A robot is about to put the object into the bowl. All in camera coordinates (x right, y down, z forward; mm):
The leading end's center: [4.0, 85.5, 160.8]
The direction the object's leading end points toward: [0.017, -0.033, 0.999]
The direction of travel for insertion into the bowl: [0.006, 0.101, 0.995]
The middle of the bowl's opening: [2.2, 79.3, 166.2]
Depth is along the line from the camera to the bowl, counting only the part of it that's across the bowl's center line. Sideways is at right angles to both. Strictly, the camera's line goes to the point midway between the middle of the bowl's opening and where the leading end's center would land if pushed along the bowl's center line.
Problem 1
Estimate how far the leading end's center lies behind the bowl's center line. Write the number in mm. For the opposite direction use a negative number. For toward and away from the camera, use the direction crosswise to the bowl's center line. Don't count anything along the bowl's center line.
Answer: 6.8
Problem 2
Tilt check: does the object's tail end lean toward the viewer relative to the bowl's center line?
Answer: No
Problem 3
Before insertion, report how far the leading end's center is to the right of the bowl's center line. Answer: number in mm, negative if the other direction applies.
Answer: 1.6
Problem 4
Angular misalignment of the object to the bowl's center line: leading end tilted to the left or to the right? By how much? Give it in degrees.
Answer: Right, 1°
